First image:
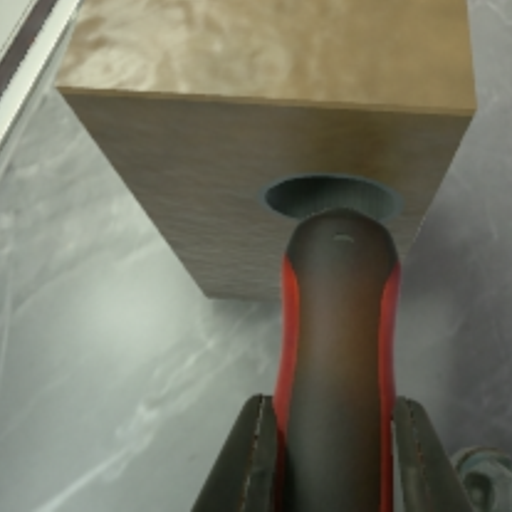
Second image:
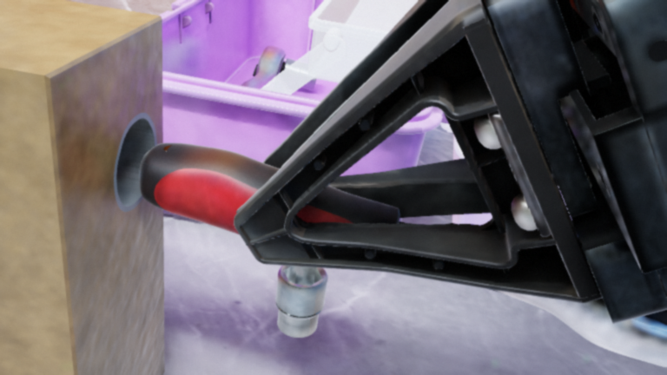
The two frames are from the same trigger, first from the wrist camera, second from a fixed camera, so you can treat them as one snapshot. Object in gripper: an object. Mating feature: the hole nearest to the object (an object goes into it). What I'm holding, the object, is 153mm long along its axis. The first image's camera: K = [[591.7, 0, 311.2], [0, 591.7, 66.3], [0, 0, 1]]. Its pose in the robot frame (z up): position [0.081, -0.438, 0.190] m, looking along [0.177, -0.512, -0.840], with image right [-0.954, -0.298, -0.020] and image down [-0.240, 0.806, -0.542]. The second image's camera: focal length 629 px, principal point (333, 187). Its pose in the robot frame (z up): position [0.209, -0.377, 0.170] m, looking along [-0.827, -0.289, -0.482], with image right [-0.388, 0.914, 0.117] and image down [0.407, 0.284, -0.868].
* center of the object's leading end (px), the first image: (343, 212)
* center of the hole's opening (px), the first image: (330, 202)
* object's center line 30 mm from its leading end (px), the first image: (334, 409)
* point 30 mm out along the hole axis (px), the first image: (320, 401)
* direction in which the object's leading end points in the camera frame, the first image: [0.07, -0.89, 0.44]
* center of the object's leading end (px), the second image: (144, 167)
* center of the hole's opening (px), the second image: (137, 162)
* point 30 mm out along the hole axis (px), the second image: (248, 183)
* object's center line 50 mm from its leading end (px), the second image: (325, 219)
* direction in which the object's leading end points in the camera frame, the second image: [-0.96, -0.28, 0.04]
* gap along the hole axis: 1 mm
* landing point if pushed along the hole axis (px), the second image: (141, 166)
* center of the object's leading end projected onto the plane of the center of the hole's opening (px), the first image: (343, 207)
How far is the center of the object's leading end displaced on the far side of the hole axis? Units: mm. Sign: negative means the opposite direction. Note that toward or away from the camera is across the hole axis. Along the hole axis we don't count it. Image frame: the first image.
2
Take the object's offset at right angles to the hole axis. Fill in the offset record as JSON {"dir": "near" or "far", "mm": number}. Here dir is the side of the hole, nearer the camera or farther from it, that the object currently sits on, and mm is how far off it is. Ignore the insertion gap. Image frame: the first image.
{"dir": "far", "mm": 2}
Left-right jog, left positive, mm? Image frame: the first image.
2 mm
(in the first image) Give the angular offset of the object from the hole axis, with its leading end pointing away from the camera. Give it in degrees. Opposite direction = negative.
-6
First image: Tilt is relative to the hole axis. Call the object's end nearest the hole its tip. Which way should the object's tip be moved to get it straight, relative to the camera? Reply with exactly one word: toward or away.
away
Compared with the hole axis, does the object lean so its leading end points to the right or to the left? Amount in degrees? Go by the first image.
0°
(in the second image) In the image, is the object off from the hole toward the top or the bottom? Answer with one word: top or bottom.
bottom
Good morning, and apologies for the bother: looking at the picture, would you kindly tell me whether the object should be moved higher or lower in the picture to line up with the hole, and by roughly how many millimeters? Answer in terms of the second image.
Higher, by 1 mm
